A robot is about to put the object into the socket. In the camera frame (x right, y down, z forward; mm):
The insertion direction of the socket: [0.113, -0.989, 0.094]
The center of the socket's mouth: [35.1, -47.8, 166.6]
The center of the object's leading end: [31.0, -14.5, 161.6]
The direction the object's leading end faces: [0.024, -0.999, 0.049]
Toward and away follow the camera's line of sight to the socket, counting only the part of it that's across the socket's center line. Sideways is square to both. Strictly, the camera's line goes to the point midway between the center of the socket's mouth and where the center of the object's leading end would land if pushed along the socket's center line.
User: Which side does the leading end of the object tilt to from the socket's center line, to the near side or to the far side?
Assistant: near side
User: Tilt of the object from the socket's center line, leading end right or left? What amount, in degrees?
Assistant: 5° left
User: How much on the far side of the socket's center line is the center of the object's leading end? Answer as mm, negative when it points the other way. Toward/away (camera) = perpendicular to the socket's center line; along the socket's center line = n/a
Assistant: -1.8
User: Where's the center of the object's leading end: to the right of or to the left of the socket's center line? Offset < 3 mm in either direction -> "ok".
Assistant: ok
